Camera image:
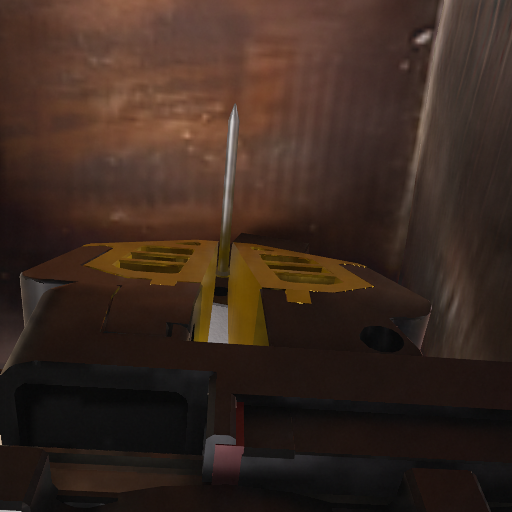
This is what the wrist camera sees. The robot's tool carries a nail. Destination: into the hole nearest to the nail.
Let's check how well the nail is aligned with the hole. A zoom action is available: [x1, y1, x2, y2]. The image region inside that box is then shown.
[130, 180, 350, 400]
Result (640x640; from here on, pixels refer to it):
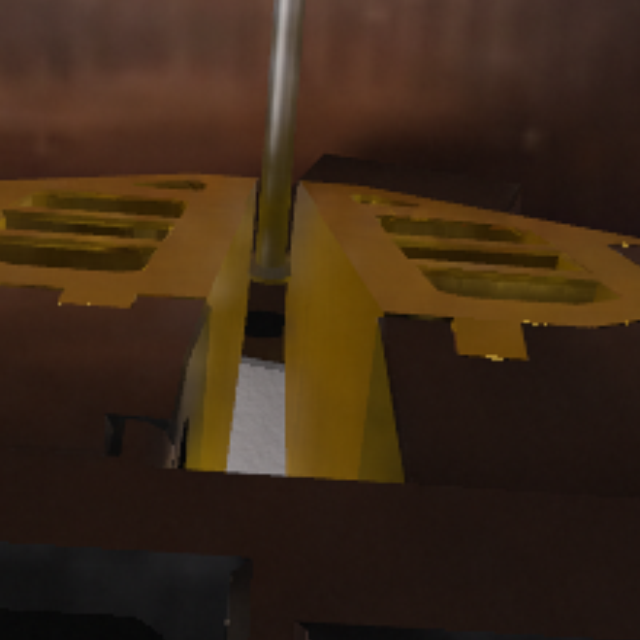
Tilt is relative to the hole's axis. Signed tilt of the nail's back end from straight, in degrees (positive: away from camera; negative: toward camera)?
-6°
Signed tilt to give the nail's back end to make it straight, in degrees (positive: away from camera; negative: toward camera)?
+6°
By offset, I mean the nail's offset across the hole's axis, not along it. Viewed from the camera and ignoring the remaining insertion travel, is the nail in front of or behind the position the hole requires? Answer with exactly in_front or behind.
in_front
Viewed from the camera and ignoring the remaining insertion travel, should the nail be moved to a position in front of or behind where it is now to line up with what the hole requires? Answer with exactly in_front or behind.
behind
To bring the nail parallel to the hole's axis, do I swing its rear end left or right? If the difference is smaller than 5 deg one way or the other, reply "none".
none
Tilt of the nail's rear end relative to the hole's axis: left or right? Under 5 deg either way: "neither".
neither
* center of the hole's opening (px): [260, 323]
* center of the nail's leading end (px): [269, 269]
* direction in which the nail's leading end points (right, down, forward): [-0.09, 0.89, 0.45]
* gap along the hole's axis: 8 mm
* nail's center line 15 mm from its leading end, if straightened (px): [281, 101]
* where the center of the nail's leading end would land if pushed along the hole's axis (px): [264, 349]
